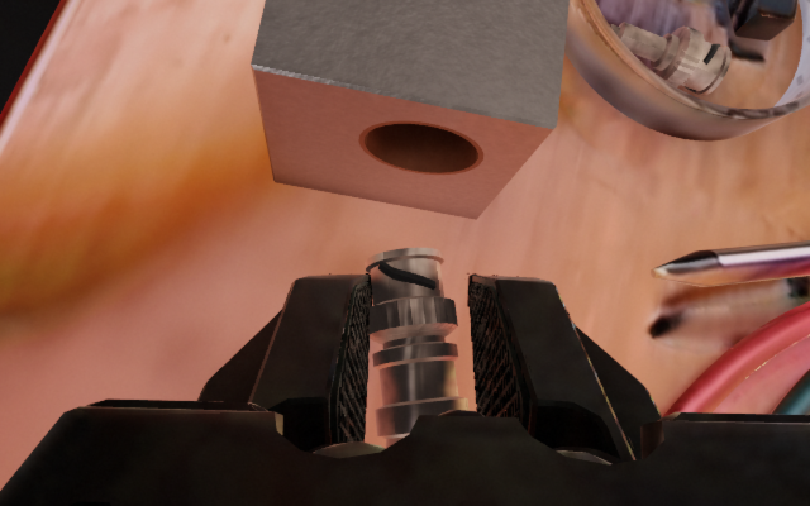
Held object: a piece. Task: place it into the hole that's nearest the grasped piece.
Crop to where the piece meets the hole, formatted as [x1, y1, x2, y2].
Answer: [180, 40, 640, 500]
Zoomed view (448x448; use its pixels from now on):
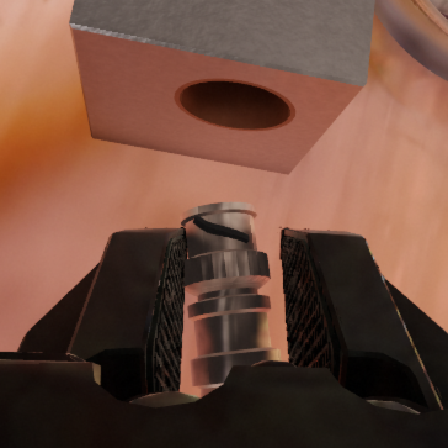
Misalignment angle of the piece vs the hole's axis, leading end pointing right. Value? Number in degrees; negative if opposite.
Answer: -15.0
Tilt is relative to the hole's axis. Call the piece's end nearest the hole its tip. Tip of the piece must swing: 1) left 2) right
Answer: 2
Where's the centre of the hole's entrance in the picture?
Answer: (234, 107)
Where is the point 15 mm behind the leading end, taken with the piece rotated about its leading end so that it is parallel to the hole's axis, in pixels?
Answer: (204, 300)
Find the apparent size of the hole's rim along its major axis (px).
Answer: 112
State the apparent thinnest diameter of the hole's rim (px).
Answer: 45
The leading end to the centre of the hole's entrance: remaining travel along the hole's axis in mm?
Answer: 20 mm
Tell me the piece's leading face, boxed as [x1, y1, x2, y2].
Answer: [180, 201, 255, 223]
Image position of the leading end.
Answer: (218, 213)
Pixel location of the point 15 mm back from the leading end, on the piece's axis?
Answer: (228, 301)
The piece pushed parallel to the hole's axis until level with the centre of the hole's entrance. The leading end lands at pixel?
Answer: (234, 105)
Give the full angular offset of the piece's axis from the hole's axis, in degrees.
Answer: 15.1
